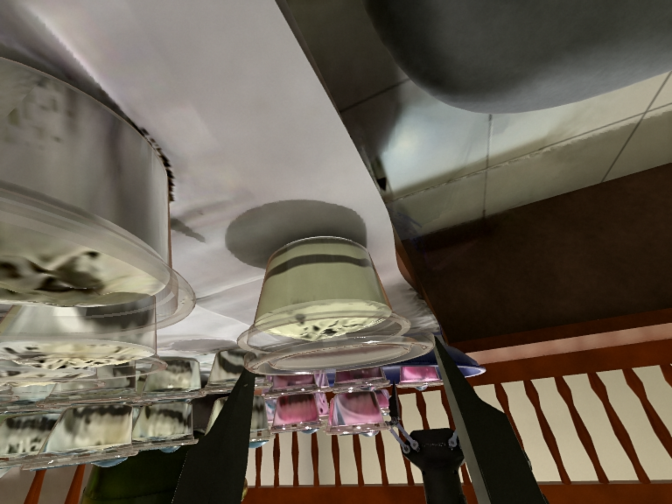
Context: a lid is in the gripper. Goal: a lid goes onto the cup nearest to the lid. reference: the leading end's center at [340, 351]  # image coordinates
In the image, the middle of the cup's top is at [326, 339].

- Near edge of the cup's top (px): [321, 316]
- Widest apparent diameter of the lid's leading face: 191 px
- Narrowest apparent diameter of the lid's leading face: 33 px
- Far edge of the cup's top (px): [328, 352]
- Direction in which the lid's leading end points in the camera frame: [-0.10, -0.87, 0.48]
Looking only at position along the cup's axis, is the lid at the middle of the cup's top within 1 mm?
No
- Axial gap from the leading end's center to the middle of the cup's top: 0.69 cm
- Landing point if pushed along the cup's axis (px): [338, 335]
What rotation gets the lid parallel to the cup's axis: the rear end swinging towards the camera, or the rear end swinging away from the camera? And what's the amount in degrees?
1° away
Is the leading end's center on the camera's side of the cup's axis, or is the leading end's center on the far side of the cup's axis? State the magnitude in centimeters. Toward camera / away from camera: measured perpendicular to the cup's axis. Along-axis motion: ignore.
Unclear from this view: probably between 1.10 cm to the camera's side and 0.00 cm. A closer look or another angle would help.
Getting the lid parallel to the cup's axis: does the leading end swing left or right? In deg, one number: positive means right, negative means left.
0
